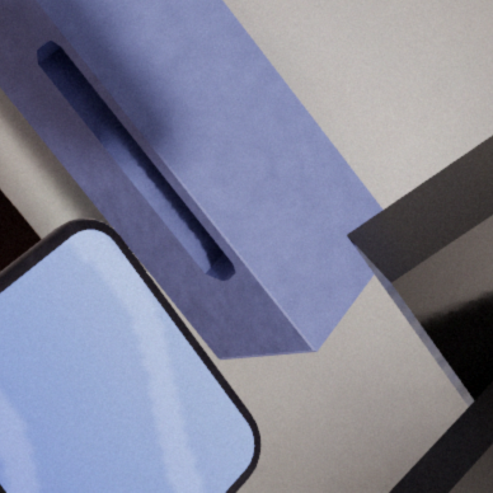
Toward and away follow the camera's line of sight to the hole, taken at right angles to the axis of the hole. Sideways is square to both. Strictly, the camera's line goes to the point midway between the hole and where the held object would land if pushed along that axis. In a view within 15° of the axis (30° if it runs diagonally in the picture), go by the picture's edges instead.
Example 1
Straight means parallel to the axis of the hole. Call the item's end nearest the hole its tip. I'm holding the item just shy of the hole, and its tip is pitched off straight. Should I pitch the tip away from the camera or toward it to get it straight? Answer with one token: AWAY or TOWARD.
AWAY
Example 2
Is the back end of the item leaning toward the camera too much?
No
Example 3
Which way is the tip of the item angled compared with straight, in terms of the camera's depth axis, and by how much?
Toward the camera, 4°
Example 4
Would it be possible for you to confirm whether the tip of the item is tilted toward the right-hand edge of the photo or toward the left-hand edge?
It is tilted toward the right-hand edge.
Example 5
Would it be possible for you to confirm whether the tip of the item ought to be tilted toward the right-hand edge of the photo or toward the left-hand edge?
It ought to be tilted toward the left-hand edge.
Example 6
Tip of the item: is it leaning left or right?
Right.
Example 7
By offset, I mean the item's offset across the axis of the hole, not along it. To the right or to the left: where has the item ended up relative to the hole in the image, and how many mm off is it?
To the right, 35 mm
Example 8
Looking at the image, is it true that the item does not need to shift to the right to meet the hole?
Yes
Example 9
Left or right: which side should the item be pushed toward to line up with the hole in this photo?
left
